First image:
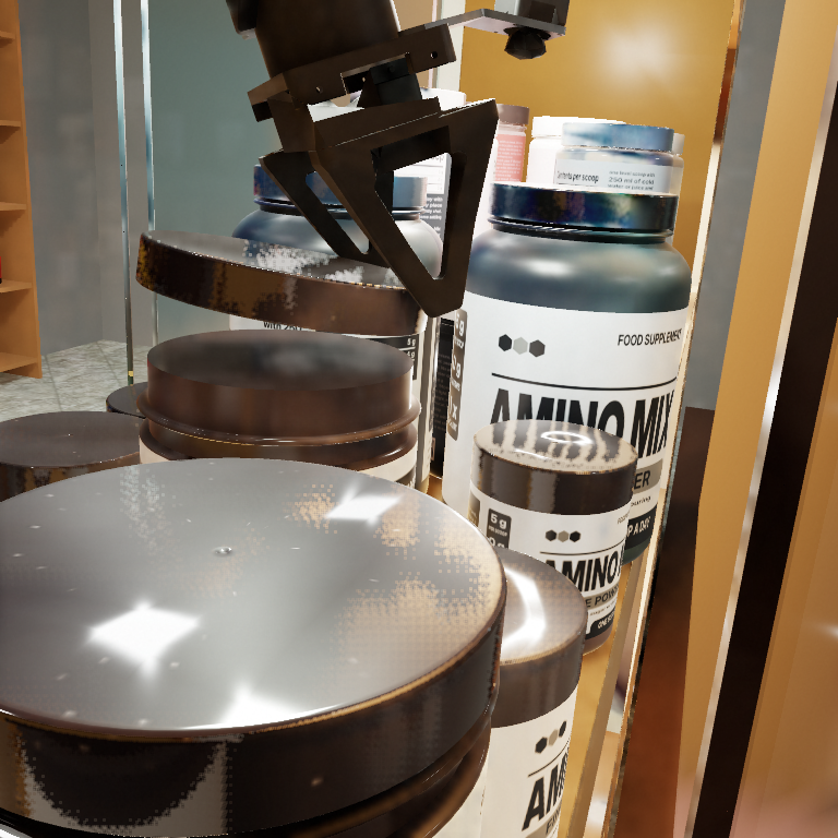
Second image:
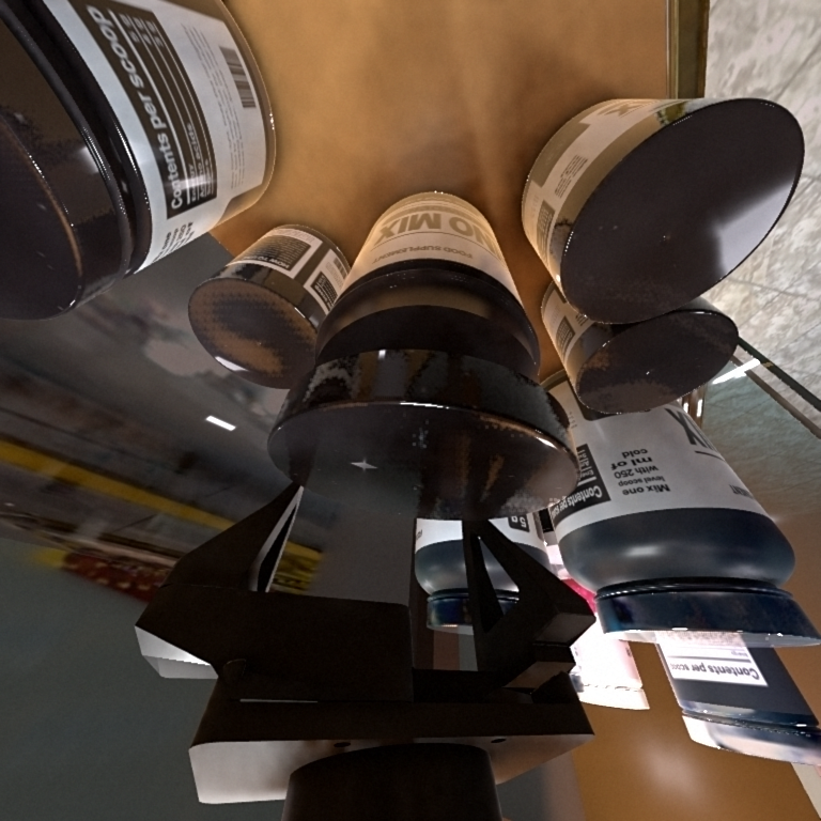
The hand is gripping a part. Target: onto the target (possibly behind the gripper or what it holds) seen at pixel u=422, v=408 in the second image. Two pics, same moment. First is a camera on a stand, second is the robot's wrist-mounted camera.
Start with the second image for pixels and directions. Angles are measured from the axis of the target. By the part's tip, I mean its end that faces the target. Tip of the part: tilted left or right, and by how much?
Right by 2°
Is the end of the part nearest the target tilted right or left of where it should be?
right
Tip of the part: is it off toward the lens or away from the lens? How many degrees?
Toward the lens, 8°
